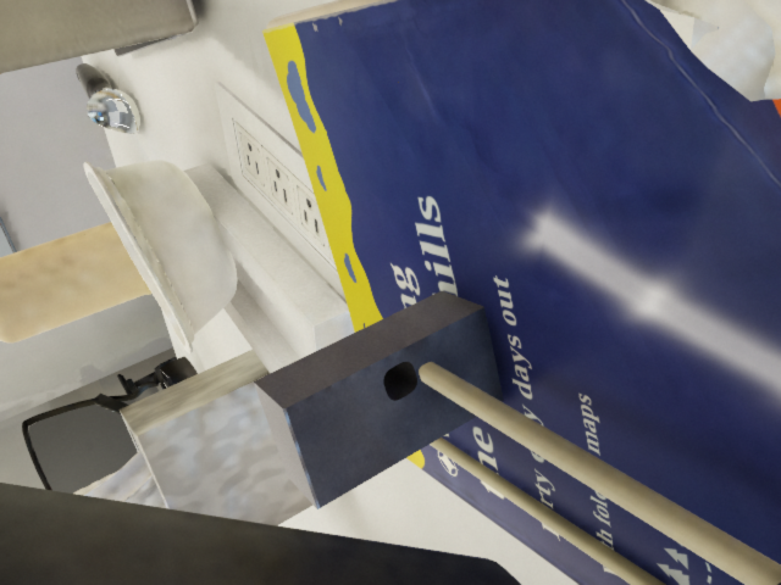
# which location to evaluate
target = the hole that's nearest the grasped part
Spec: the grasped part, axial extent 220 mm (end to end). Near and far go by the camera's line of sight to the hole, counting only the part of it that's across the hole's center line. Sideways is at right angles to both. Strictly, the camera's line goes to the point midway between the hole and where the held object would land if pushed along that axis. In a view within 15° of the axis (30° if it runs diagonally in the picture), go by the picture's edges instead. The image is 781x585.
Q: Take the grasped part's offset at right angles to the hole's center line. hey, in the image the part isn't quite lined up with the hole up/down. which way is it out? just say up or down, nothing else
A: up
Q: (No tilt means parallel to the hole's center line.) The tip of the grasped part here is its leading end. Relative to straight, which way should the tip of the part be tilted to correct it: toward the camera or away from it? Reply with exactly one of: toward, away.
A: toward
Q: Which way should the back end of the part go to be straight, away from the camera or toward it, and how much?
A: Away from the camera, 6 degrees.
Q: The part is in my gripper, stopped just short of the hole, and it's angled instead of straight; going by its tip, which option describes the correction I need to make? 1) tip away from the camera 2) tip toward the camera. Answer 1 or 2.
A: 2
